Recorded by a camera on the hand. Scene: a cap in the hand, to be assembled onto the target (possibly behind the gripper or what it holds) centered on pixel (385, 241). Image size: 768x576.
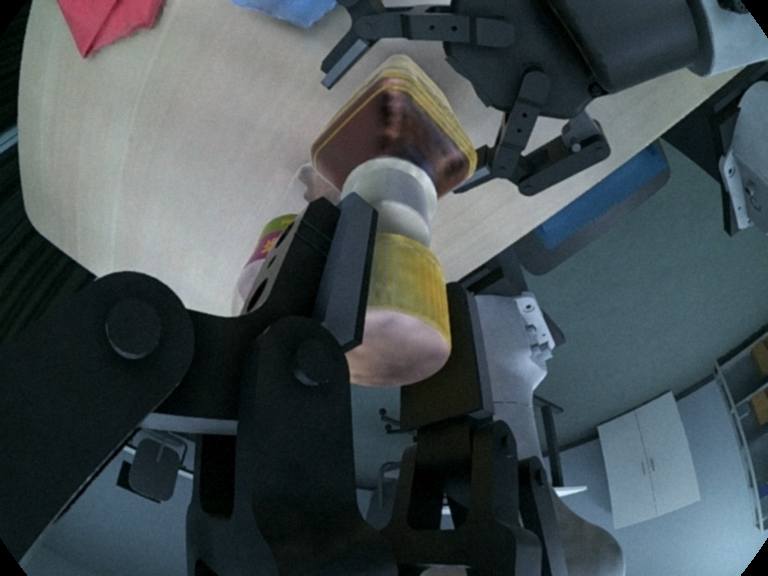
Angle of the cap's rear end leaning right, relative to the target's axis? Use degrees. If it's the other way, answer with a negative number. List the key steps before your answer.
Leading end at (382, 282)
20 mm back along its center line: (377, 348)
If it were straight, that would be at (376, 348)
The difference has a component of 1.4 px right
At about 4.61 px/mm, that's 1.4 / 4.61 = 0.3 mm
Its rear end leans asin(0.3 / 20) = 1° that way, so its leading end points left
=> 1

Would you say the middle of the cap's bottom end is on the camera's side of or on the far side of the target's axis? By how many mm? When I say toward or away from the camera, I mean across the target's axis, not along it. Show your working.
Leading end at (382, 282), target at (385, 241)
Gap along the axis ≈ 12.4 mm
Pushed straight on, it lands at (384, 252)
Its miss has a component of 10.9 px away from the camera
Scale that way ≈ 2.75 px/mm
Offset = 10.9 / 2.75 = 4.0 mm
=> far side, 4.0 mm

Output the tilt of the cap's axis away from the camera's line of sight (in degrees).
45 degrees

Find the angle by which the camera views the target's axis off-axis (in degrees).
38 degrees

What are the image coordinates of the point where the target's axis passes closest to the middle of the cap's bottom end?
(382, 271)

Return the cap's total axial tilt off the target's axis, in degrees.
1 degree
